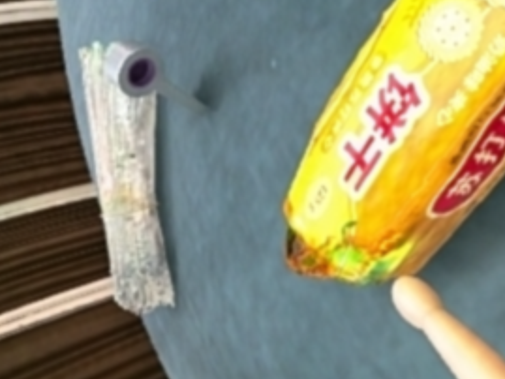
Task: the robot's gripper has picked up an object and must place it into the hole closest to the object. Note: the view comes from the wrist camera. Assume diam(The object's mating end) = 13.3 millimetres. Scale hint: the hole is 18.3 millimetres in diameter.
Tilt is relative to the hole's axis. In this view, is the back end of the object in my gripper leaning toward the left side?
Yes
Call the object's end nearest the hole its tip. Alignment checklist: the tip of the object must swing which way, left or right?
left
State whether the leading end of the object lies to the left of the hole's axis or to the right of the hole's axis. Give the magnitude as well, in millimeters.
3 mm left
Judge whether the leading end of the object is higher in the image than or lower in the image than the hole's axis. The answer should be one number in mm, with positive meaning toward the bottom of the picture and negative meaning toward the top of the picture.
5
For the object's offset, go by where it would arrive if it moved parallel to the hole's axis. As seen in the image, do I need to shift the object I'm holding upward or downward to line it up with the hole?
upward
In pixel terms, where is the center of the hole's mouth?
[141, 73]
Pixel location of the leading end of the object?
[397, 281]
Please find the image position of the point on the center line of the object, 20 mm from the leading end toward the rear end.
[433, 319]
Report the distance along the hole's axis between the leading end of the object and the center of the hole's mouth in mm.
Unclear at this size: about 209 to 243 mm. A closer look would settle it.
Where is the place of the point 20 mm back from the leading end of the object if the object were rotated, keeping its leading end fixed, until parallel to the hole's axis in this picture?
[441, 315]
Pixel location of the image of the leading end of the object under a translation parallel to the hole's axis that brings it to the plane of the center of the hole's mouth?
[140, 81]
